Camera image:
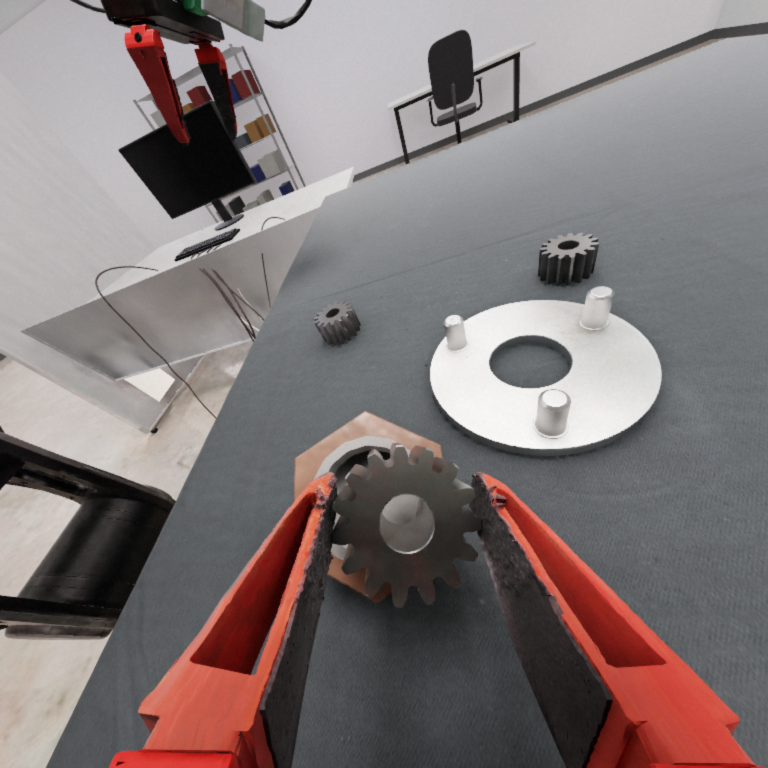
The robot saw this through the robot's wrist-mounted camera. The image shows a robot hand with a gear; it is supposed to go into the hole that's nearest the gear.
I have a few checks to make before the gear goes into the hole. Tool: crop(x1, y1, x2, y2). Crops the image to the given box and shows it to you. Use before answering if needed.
crop(230, 380, 540, 690)
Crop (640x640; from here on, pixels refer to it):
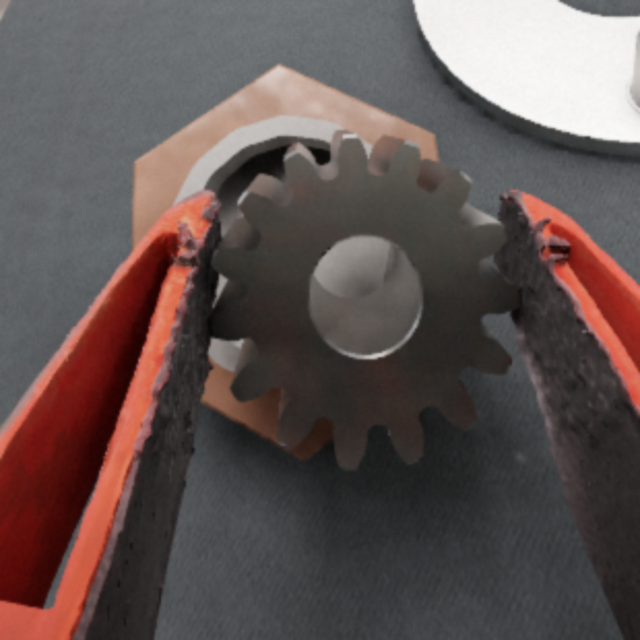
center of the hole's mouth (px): [290, 241]
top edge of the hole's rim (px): [291, 135]
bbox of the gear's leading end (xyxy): [232, 130, 471, 383]
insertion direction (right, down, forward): [0.03, 0.35, 0.94]
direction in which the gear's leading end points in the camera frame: [-0.02, 0.18, 0.98]
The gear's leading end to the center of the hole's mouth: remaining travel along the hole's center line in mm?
Hard to tell when looking along the axis: probably 15 to 29 mm. A look from the side would settle it.
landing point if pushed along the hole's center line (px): [349, 249]
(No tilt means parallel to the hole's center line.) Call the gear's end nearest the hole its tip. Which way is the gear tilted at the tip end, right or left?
Left
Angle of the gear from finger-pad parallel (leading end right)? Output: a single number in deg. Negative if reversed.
-1
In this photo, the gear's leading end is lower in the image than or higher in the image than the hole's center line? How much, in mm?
lower, 2 mm
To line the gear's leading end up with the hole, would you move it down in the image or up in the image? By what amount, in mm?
up, 2 mm
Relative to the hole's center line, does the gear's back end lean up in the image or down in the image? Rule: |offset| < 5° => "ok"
down
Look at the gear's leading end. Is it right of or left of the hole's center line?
right
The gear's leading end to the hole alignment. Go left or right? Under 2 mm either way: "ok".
left
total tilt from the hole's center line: 11°
